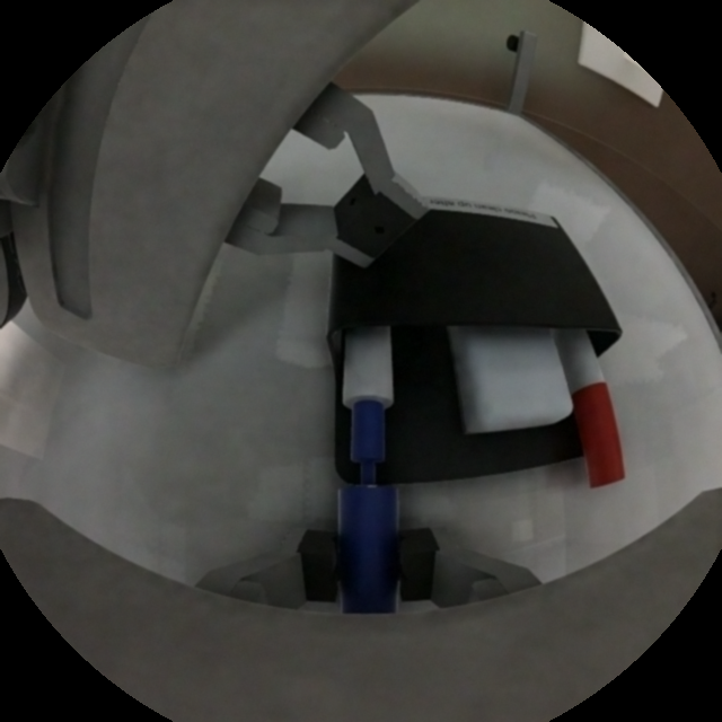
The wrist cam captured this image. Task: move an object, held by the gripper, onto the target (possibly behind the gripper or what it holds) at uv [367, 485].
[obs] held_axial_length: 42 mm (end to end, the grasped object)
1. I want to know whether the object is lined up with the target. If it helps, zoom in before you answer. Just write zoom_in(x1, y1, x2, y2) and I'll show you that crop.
zoom_in(310, 440, 440, 570)
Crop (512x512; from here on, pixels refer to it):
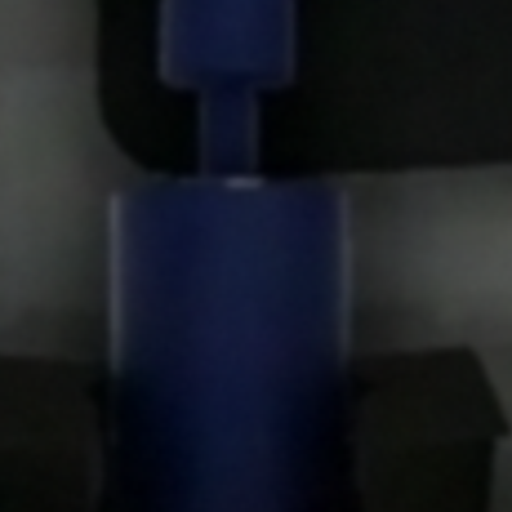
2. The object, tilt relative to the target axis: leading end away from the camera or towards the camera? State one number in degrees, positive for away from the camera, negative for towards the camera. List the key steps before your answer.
If it were straight, the object would be seen about 89° from end-on
It's seen about 84° from end-on
Its rear end leans 89 - 84 = 5° towards the camera, so its leading end points away from the camera
Answer: 5
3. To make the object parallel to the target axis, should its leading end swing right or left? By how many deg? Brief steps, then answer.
Leading end at (229, 198)
20 mm back along its center line: (231, 438)
If it were straight, that would be at (231, 435)
The difference has a component of 0.0 px right
At about 12.82 px/mm, that's 0.0 / 12.82 = 0.0 mm
Its rear end leans asin(0.0 / 20) = 0° that way
Answer: 0 deg
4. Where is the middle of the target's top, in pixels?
(227, 179)
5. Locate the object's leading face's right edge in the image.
(346, 195)
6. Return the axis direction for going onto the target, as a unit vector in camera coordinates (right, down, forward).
[-0.01, -0.89, 0.46]
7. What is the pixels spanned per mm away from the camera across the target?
0.4
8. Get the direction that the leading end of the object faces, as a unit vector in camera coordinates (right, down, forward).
[0.00, -0.84, 0.54]
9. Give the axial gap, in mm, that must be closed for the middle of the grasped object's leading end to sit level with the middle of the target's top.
1.6 mm
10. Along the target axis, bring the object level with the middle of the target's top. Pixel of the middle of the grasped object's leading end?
(229, 179)
